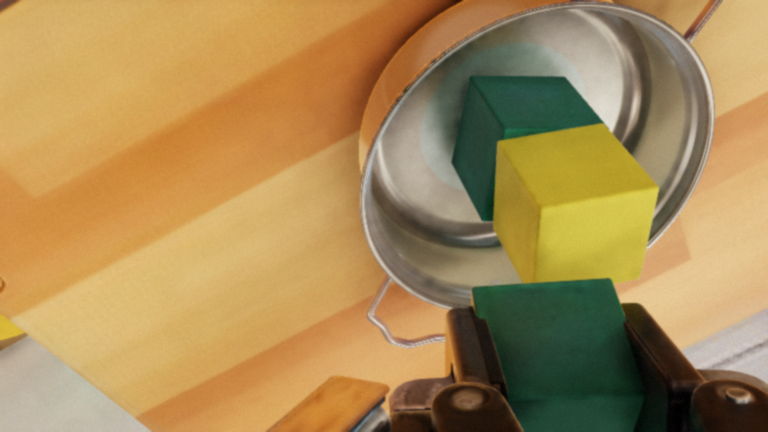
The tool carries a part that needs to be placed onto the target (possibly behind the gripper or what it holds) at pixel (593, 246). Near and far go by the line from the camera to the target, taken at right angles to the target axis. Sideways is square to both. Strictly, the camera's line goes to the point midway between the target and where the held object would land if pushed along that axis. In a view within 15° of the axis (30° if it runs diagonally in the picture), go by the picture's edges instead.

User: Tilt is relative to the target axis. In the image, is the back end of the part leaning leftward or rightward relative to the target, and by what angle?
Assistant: Leftward, 11°

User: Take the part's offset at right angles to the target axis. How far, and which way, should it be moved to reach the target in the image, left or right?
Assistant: 20.5 mm right

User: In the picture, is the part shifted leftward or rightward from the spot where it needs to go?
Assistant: It's shifted leftward.

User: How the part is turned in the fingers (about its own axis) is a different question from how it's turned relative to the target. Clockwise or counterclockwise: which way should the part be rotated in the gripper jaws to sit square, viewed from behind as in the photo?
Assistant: Clockwise
